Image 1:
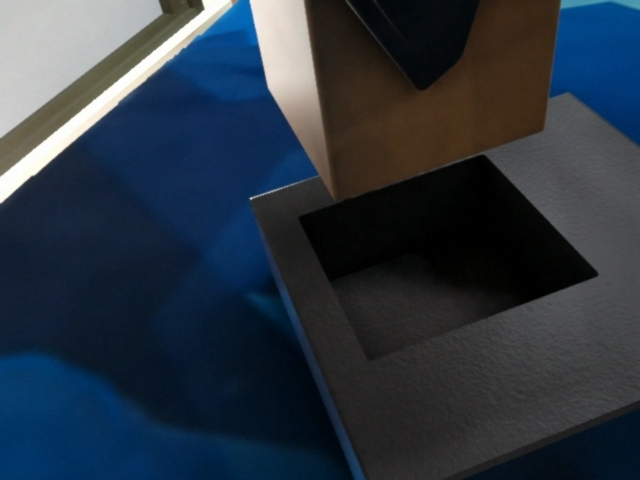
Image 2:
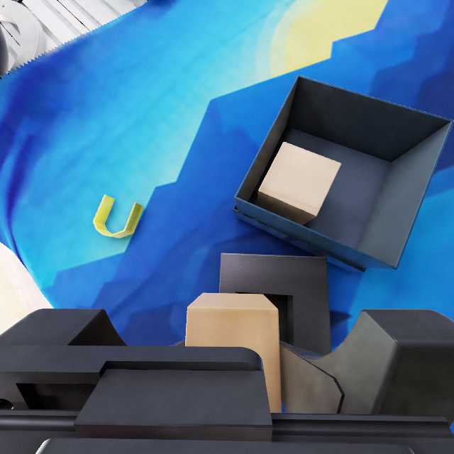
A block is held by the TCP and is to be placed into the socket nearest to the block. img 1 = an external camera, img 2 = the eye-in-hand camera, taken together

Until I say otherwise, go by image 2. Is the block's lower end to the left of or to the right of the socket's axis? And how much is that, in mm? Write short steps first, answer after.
Leading end at [232, 327], socket at [263, 325]
Gap along the axis ≈ 26.4 mm
Pushed straight in, it lands at [234, 318]
Its miss has a component of 28.7 px left
Scale that way ≈ 0.96 px/mm
Offset = 28.7 / 0.96 = 29.9 mm
Final answer: 29.9 mm left

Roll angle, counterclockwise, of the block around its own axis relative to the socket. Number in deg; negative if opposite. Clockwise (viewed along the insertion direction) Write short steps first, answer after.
Across its leading end, its midline runs from [201, 326] to [264, 328]
Matched to the socket, that would run from [201, 325] to [264, 329]
So it's rolled about 2° counterclockwise
Final answer: +2

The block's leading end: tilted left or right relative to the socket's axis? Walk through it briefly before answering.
Leading end at [232, 327]
30 mm back along its center line: [232, 340]
If it were straight, that would be at [228, 340]
The difference has a component of 3.3 px right
At about 1.3 px/mm, that's 3.3 / 1.3 = 2.5 mm
Its rear end leans asin(2.5 / 30) = 5° that way, so its leading end points left
Final answer: Left

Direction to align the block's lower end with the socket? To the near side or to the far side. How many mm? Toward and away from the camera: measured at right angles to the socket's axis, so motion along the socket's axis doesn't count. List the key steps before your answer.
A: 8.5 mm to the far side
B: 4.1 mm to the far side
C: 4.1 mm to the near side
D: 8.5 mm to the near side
Image 2: leading end at [232, 327], socket at [263, 325]
Image 1: leading end at [396, 108], socket at [434, 243]
Let g be the gap along the axis, d the offset away from image 2's camera, and s the offset to the right in image 2
s ≈ -30.0 mm
In image 2 it looks -2.5 mm out along the axis: 0.3 g + 0.93 d + 0.22 s = -2.5
In image 1 it looks 39.3 mm out along the axis: 0.74 g - 0.26 d - 0.62 s = 39.3
Solving: g = 26.5 mm, d = -4.1 mm
Final answer: B

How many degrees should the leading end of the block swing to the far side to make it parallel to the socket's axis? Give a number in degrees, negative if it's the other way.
-1

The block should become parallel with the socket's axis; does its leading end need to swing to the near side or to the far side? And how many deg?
1 degree to the near side
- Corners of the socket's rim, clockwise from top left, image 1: [297, 216], [483, 153], [600, 275], [368, 361]
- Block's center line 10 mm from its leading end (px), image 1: [394, 78]
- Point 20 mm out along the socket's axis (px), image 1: [429, 186]
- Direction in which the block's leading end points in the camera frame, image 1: [0.12, 0.69, 0.71]
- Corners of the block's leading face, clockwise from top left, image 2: [202, 292], [263, 293], [265, 365], [199, 362]
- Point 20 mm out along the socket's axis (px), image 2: [264, 332]
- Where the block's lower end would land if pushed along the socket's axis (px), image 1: [404, 181]

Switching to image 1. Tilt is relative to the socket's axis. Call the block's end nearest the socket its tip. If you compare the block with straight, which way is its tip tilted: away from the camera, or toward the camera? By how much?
Away from the camera, 4 degrees

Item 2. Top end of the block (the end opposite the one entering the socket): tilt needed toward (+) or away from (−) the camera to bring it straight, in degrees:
-4°

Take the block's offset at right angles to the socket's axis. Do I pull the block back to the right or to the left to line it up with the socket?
right

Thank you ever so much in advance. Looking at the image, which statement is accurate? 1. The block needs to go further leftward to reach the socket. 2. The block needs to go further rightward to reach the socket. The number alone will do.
2

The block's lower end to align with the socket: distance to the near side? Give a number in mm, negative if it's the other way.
+29.5

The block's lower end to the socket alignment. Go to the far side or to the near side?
Near side
